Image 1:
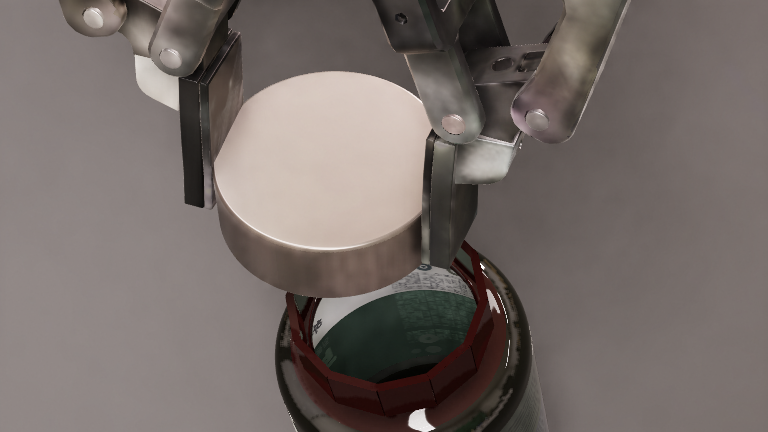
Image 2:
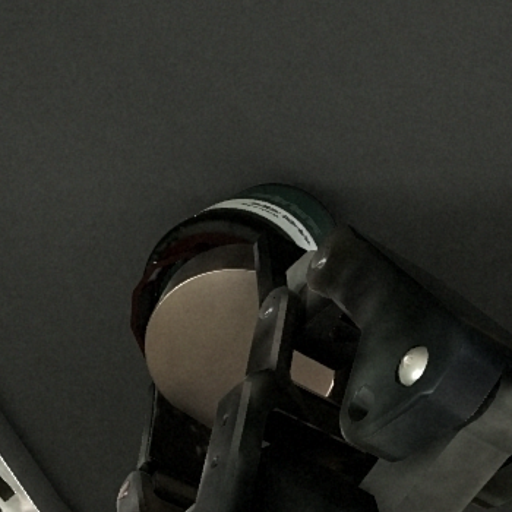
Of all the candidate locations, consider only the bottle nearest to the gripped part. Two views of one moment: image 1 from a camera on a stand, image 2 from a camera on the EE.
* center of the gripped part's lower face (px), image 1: (334, 206)
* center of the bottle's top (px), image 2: (196, 324)
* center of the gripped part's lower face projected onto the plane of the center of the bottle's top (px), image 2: (257, 315)
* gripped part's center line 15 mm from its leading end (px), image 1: (330, 165)
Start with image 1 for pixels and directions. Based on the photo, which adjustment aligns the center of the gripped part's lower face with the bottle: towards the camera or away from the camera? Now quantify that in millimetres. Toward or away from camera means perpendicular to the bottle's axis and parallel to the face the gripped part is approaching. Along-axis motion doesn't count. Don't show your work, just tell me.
towards, 20.8 mm
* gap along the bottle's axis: 12.3 mm
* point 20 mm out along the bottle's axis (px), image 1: (374, 258)
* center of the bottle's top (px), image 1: (386, 297)
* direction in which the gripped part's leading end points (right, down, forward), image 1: [0.03, 0.63, 0.77]
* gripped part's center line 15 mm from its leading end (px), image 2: (241, 352)
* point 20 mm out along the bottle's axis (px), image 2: (174, 344)
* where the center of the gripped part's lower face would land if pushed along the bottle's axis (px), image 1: (341, 231)
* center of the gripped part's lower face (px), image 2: (247, 327)
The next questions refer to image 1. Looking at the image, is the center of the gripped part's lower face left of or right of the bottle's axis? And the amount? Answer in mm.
left, 5.3 mm
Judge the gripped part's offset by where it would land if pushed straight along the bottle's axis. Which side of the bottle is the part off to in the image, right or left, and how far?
Left, 5.3 mm
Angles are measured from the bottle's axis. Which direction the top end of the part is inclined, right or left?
It is inclined to the right.
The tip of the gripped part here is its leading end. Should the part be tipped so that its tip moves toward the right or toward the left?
Its tip should move toward the right.
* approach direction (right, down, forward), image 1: [0.14, 0.47, 0.87]
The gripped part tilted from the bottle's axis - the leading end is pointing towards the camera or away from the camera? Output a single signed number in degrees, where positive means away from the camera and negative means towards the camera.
-9
